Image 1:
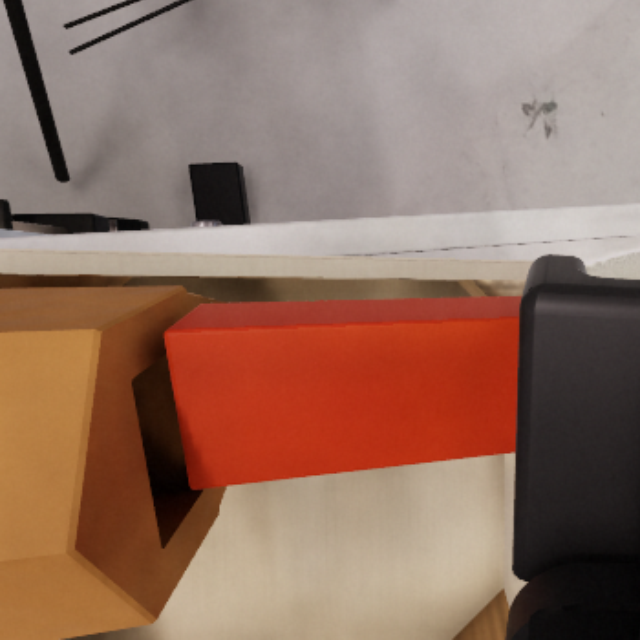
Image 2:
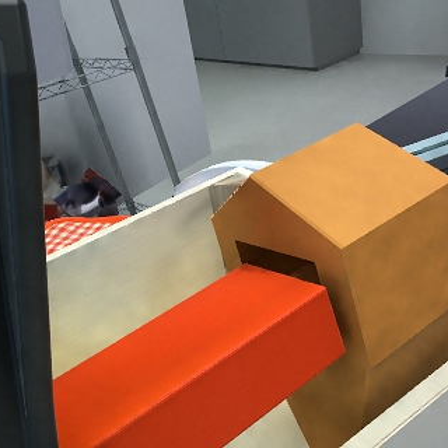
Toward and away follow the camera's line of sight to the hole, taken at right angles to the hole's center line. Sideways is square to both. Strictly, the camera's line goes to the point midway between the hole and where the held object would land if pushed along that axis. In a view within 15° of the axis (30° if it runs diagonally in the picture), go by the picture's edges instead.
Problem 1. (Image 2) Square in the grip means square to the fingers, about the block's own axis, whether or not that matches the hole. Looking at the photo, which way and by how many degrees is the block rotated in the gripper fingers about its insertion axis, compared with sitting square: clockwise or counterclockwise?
clockwise, 3°

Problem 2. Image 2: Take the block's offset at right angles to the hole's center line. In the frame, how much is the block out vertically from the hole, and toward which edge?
5.3 mm, toward the bottom edge

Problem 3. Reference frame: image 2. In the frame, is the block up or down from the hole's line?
It's down from the line in the frame.

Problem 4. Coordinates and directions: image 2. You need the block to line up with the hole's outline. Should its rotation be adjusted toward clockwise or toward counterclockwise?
It should be adjusted toward clockwise.

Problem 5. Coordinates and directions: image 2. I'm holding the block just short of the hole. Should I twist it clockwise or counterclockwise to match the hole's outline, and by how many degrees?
Clockwise, 2 degrees.

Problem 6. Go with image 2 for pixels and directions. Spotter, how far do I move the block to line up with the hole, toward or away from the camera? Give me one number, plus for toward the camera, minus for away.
-5.8 mm

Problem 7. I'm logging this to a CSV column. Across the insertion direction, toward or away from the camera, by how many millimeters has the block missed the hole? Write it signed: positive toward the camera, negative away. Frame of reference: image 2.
5.8

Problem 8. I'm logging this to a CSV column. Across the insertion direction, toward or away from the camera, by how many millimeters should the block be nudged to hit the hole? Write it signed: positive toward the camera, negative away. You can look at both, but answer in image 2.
-5.8
